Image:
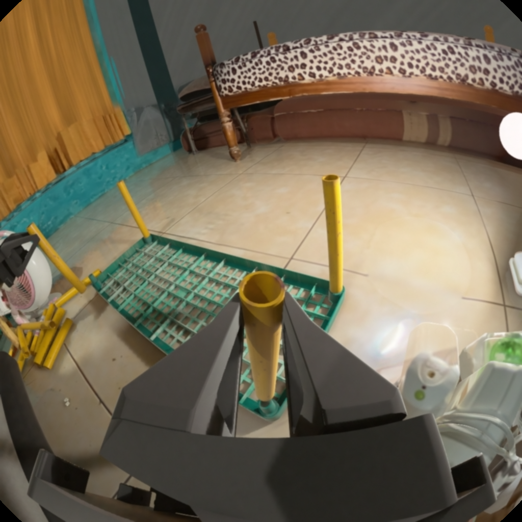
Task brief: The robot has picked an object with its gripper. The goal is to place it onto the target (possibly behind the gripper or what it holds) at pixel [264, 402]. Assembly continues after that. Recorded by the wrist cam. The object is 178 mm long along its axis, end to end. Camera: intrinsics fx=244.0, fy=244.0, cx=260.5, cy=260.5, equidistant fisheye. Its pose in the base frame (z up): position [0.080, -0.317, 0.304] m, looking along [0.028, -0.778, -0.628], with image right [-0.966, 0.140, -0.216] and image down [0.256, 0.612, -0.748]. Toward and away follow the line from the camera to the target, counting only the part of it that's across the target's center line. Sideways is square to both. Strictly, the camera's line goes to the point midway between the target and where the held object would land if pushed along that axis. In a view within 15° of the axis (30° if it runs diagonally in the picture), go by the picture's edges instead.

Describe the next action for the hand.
Tilt the object's top 7 degrees left and 10 degrees to the far side, pivoting on its lower end. Shift the object 6.5 mm left and 4.8 mm to the near side. Then guide it straight on.
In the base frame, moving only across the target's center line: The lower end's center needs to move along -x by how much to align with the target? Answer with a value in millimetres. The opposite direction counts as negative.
-4.0
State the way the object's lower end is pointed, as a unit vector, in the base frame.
[0.18, -0.12, -0.98]
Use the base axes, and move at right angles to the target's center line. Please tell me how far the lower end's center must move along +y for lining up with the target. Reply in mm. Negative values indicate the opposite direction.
7.0
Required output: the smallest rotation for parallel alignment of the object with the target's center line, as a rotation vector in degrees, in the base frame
[7, 10, 0]
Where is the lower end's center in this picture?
[265, 392]
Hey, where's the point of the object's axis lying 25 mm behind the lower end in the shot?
[264, 386]
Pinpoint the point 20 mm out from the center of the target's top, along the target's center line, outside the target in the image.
[260, 396]
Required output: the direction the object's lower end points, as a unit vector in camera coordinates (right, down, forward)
[0.02, 0.71, 0.71]
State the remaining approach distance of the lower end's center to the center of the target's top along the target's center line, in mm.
Unclear at this size: probably 0 to 17 mm. A closer look would help.
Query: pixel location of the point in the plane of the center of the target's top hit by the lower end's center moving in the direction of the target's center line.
[267, 395]
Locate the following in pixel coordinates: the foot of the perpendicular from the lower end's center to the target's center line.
[262, 399]
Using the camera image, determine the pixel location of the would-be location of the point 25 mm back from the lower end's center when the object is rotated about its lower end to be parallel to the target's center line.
[259, 384]
